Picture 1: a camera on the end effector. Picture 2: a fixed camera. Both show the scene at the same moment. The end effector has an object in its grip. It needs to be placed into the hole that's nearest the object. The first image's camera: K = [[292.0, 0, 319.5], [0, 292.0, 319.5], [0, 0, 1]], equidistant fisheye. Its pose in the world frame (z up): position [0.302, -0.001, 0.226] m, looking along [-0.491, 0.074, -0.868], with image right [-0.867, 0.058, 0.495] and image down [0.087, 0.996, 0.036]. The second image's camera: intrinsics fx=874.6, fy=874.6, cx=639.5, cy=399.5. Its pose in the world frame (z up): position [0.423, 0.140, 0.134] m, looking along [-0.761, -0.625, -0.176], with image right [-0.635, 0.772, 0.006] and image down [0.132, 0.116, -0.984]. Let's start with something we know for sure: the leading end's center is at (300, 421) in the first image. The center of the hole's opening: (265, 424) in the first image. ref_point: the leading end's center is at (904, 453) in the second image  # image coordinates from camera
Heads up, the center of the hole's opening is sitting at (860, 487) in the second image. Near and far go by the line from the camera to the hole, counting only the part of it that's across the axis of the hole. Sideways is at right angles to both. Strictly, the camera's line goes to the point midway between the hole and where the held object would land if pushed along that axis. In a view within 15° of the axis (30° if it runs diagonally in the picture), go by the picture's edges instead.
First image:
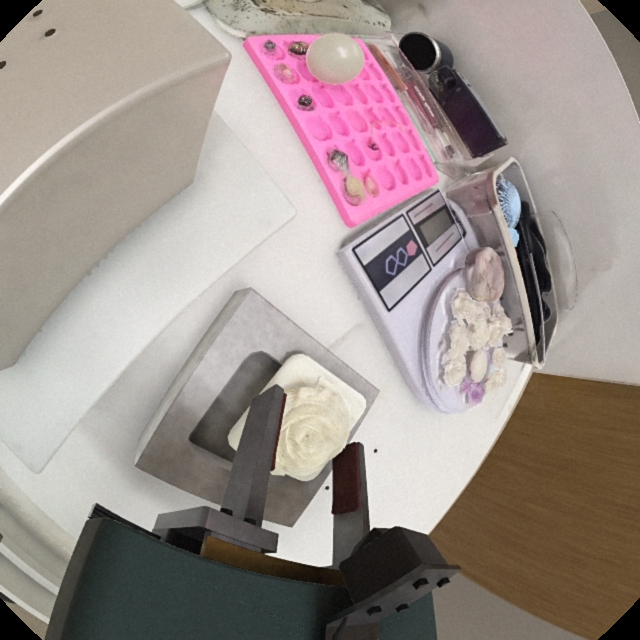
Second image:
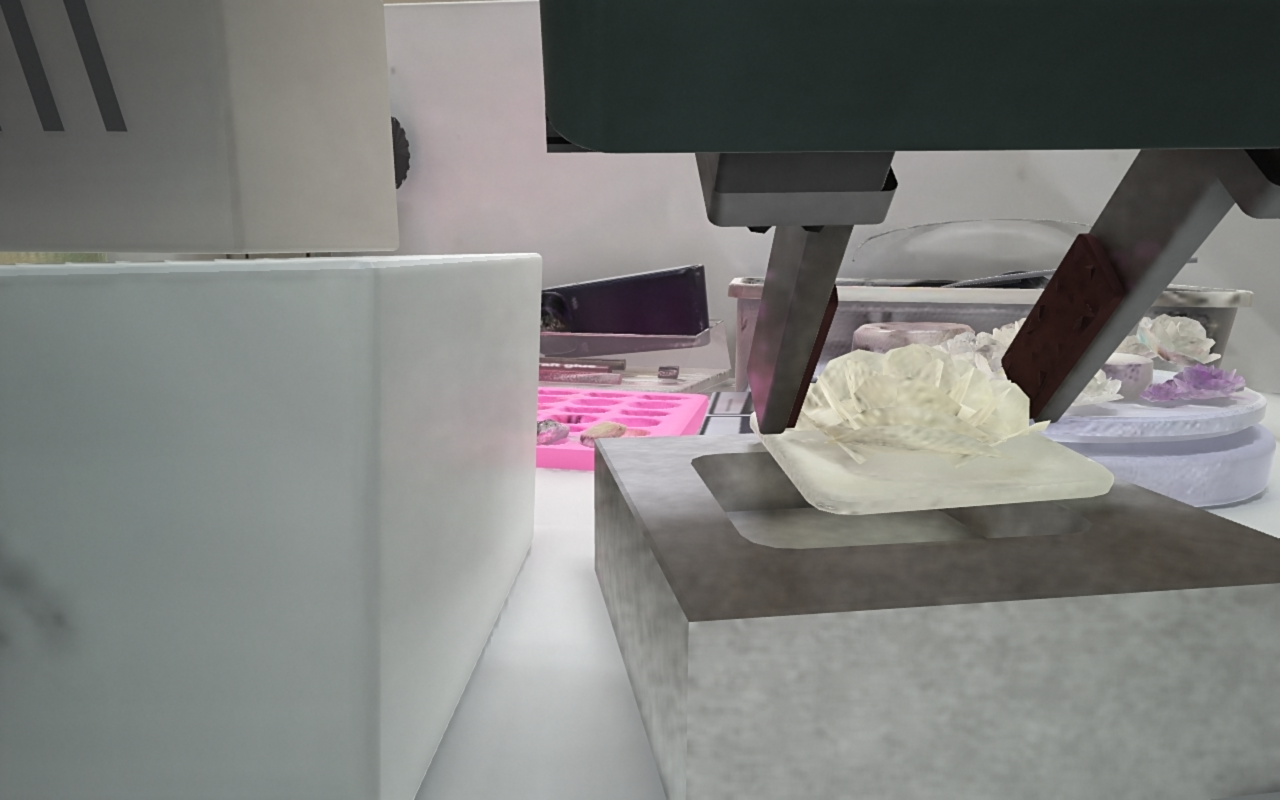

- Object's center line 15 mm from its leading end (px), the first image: (311, 432)
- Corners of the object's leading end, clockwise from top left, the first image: (292, 342), (368, 400), (308, 482), (221, 440)
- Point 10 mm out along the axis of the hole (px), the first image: (272, 431)
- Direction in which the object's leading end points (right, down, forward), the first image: [-0.43, -0.09, 0.90]
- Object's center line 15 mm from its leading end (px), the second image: (909, 388)
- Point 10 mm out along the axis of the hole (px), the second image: (863, 439)
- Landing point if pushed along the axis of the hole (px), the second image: (903, 470)
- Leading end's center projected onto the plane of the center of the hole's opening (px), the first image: (298, 418)
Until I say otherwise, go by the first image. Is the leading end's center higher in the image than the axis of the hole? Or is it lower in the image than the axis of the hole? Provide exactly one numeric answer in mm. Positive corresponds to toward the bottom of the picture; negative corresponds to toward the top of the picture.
-14
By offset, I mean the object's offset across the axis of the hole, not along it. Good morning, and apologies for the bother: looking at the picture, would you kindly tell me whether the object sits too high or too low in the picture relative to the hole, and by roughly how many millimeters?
Too high, by 14 mm
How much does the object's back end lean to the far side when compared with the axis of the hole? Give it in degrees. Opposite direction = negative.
-1
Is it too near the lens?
No
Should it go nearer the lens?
Yes
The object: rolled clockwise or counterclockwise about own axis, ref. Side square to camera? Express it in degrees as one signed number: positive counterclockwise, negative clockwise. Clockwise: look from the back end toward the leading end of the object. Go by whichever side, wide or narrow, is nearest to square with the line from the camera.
13
